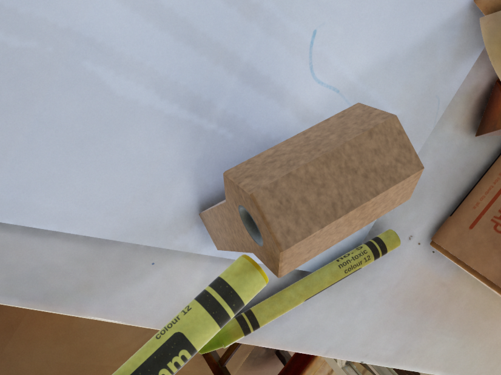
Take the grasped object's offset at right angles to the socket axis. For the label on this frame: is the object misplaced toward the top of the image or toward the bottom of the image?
Bottom
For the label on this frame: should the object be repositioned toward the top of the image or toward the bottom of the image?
Top
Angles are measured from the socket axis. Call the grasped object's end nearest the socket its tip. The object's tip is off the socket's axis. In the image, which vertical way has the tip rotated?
Up
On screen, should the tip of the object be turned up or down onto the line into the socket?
down
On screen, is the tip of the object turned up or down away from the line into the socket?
up
